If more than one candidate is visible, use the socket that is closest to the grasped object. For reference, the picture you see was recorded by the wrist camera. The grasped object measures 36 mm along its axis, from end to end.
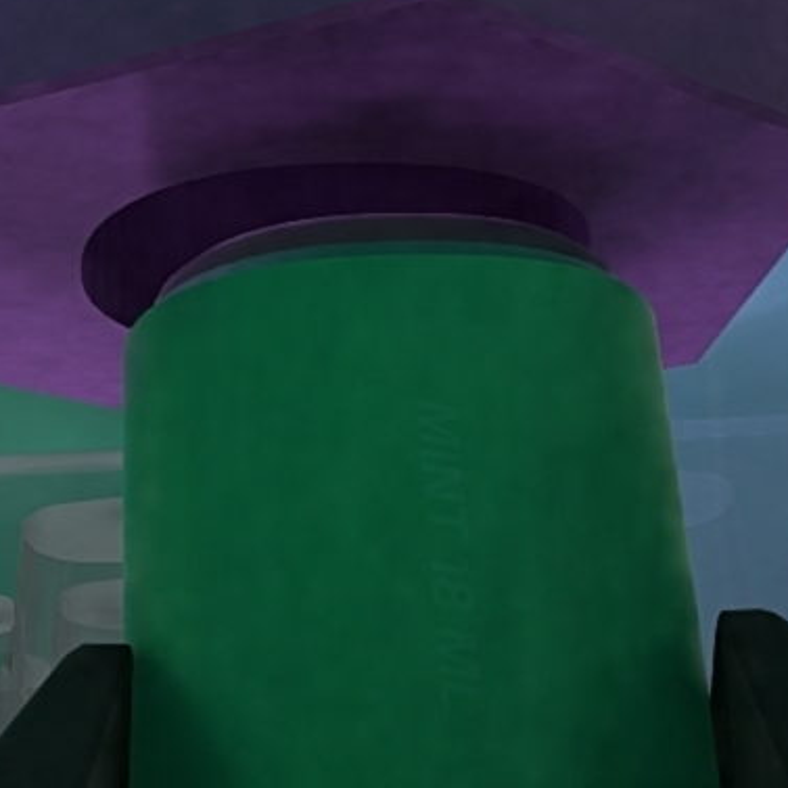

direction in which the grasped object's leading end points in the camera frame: [-0.04, -0.86, 0.51]
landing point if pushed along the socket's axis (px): (377, 225)
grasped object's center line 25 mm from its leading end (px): (414, 720)
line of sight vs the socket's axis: 67 deg
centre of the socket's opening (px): (335, 266)
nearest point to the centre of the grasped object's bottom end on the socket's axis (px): (338, 321)
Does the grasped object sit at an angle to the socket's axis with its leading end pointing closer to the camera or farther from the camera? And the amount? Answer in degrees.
0 deg
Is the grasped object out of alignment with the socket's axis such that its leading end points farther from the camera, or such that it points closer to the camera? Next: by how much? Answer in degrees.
0 deg
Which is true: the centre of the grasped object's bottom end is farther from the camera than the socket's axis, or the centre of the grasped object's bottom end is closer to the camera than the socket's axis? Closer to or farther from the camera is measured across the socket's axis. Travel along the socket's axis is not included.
closer
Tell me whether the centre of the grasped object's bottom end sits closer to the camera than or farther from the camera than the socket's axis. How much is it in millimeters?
closer, 6 mm
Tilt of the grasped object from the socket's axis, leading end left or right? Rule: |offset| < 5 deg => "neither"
neither
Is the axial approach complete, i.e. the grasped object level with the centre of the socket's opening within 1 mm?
no
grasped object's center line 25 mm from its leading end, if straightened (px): (413, 719)
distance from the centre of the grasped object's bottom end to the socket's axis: 6 mm
